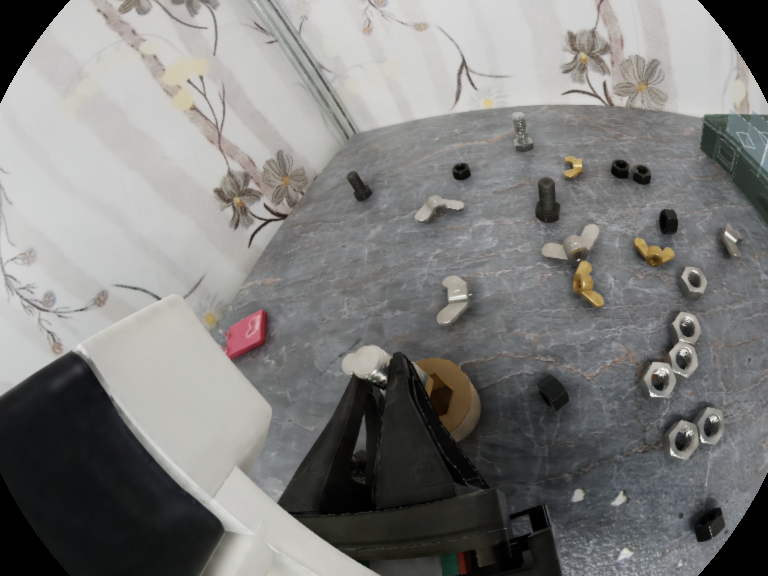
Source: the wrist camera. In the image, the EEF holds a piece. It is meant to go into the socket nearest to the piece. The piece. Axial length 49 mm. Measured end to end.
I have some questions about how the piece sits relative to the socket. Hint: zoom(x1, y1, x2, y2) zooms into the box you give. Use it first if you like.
zoom(340, 310, 490, 460)
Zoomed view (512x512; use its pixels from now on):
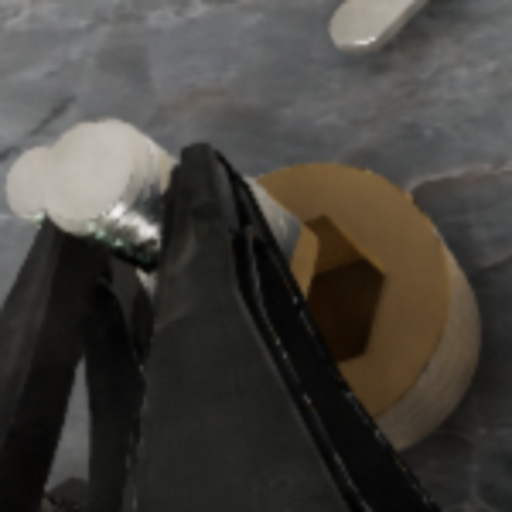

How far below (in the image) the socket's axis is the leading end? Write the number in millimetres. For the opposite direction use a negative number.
-1.2

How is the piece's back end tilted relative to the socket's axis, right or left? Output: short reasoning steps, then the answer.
Leading end at (245, 270)
30 mm back along its center line: (158, 216)
If it were straight, that would be at (170, 214)
The difference has a component of 12.5 px left
At about 6.64 px/mm, that's 12.5 / 6.64 = 1.9 mm
Its back end leans asin(1.9 / 30) = 4° that way, so its leading end points right
=> left

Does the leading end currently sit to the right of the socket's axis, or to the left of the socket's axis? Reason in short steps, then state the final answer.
Leading end at (245, 270), socket at (303, 297)
Gap along the axis ≈ 16.6 mm
Pushed straight in, it lands at (277, 294)
Its miss has a component of 26.5 px left
Scale that way ≈ 5.43 px/mm
Offset = 26.5 / 5.43 = 4.9 mm
=> left
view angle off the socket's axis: 22°
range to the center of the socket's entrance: 18.1 cm
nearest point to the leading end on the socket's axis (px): (273, 273)
